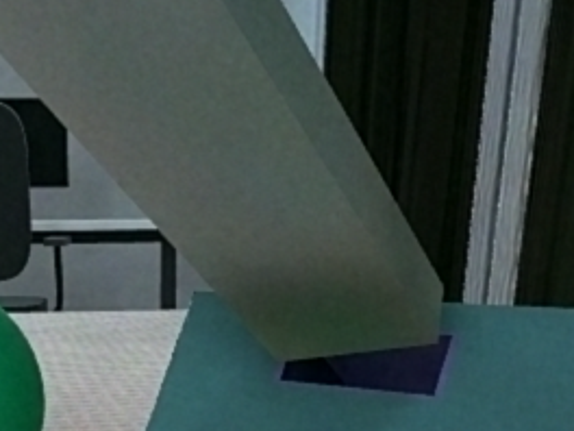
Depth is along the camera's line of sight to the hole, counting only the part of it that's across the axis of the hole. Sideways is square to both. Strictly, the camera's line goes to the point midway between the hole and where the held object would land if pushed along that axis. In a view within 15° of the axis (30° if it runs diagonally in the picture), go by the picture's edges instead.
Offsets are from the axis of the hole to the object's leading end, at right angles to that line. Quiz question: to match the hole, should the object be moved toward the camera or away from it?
Toward it
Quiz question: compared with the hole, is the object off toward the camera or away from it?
Away from it
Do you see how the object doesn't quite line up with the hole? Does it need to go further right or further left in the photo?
It needs to go further left.
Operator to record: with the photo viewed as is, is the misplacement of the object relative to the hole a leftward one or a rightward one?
Rightward
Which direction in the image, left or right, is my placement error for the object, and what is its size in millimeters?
Right, 2 mm
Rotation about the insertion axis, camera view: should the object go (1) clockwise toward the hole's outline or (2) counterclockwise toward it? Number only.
1
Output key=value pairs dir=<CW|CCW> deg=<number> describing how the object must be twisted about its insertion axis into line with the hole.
dir=CW deg=11.0
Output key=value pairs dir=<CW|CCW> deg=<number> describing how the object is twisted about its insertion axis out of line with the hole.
dir=CCW deg=11.0
